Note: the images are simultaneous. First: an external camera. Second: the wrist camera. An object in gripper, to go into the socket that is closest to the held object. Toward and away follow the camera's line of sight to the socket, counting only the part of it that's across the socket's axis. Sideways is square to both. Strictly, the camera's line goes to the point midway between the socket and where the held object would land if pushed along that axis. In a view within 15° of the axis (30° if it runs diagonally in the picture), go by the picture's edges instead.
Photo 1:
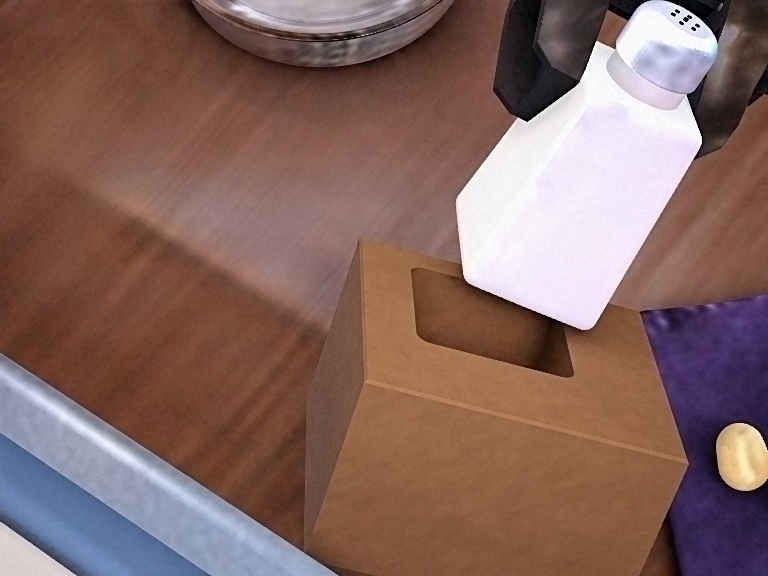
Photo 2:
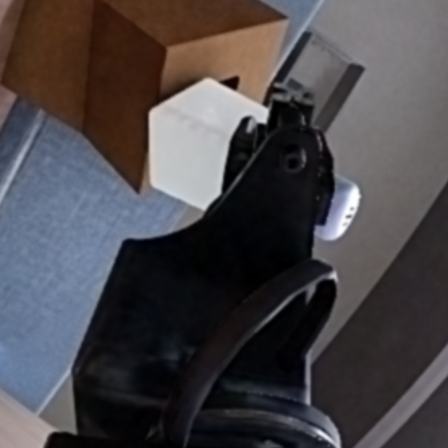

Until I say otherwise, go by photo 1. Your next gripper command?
Swing the object's tail end 11.6° left and 5.7° away from the camera, pivoting on its leading end. Twist it 3.6° clockwise, as seen from its tail end. Move the object 2.0 mm left and 20.7 mm toward the camera. Then slide it straight in.

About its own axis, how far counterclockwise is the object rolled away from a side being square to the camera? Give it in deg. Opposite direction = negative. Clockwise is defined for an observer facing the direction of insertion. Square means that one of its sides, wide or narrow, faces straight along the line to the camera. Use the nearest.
23.5

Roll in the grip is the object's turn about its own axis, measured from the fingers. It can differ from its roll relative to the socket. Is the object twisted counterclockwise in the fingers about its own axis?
Yes
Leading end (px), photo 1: (519, 268)
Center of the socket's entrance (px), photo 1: (490, 320)
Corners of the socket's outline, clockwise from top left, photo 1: (410, 264), (557, 303), (576, 380), (417, 339)
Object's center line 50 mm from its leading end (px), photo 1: (626, 109)
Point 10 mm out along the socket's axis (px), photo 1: (504, 284)
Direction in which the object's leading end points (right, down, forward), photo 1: [-0.45, 0.73, 0.52]
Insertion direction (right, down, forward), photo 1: [-0.29, 0.86, 0.43]
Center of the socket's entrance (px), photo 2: (200, 121)
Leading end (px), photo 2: (177, 129)
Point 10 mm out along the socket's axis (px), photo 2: (215, 134)
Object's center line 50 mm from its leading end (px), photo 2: (285, 184)
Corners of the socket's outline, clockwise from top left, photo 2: (174, 96), (241, 74), (221, 141), (158, 168)
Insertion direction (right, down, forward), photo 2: [-0.61, -0.57, 0.54]
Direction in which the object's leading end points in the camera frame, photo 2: [-0.74, -0.38, 0.56]
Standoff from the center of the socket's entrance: 6.2 mm
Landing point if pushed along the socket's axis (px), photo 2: (167, 121)
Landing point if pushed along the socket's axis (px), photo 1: (511, 290)
